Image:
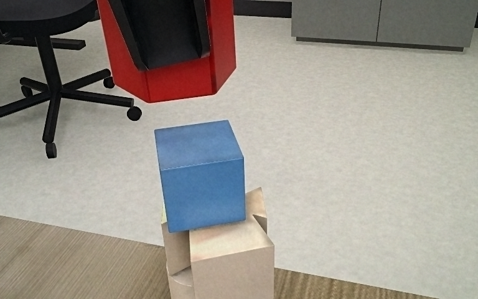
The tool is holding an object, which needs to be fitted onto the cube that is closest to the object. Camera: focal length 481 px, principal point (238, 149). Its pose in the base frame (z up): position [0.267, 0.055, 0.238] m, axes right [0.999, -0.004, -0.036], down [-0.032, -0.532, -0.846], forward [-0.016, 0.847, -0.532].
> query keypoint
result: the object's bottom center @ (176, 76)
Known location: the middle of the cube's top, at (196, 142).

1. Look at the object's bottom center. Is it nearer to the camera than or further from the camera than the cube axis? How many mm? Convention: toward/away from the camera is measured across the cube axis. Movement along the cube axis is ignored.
Further, 6.8 mm
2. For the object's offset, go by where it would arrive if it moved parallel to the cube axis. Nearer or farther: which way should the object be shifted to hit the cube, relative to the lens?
Nearer
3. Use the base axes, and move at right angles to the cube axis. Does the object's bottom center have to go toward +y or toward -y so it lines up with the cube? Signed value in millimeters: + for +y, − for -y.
-6.0
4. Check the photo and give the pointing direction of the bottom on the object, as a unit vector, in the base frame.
[0.01, 0.00, -1.00]
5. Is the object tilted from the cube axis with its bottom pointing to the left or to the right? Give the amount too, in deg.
Right, 0.8°
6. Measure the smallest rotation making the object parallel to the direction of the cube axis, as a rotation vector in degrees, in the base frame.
[0, 1, 0]
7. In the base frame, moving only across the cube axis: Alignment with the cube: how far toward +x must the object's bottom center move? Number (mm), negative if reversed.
5.7
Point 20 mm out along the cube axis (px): (192, 94)
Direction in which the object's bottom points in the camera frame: [0.05, 0.85, 0.53]
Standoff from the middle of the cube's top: 24.5 mm
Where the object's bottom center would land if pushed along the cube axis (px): (183, 134)
